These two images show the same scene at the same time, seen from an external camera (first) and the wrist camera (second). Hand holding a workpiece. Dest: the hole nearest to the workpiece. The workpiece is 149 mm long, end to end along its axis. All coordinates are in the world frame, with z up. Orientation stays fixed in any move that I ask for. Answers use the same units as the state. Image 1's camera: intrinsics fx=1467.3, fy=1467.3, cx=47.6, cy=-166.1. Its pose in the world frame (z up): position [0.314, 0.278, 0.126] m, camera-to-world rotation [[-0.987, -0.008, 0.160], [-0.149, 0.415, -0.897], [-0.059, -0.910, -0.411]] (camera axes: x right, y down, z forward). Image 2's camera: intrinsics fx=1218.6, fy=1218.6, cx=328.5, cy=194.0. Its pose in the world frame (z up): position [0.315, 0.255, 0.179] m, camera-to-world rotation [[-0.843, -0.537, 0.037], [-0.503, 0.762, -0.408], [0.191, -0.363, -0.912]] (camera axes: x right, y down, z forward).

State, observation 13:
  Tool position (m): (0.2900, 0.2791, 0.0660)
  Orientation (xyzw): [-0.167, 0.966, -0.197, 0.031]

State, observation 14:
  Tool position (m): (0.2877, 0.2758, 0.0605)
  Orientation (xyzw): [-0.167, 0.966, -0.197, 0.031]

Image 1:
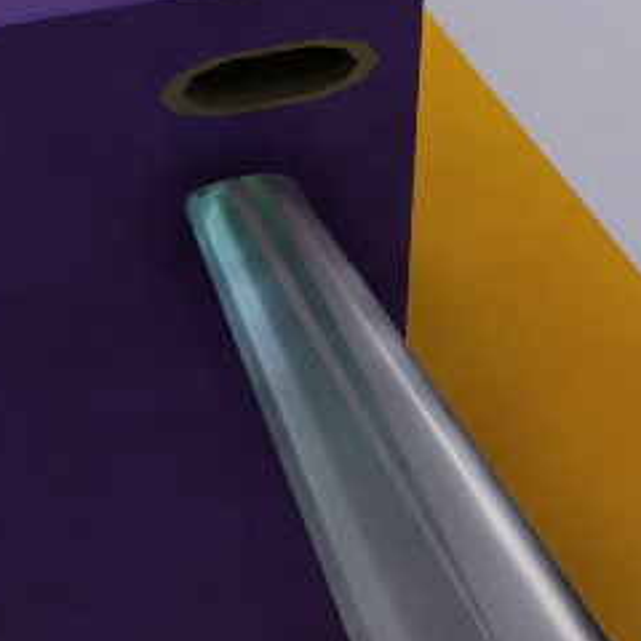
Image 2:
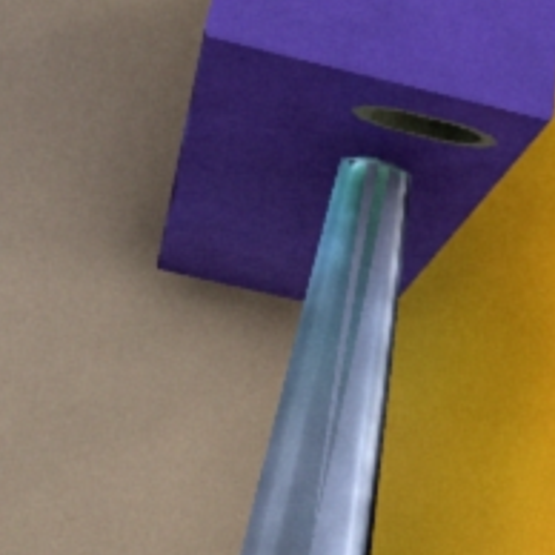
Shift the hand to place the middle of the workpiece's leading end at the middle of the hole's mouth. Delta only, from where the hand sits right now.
(-0.0023, -0.0028, 0.0069)
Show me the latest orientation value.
[-0.167, 0.966, -0.197, 0.031]
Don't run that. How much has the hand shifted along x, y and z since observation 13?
(-0.0023, -0.0033, -0.0055)
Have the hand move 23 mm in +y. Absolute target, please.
(0.2877, 0.2988, 0.0605)
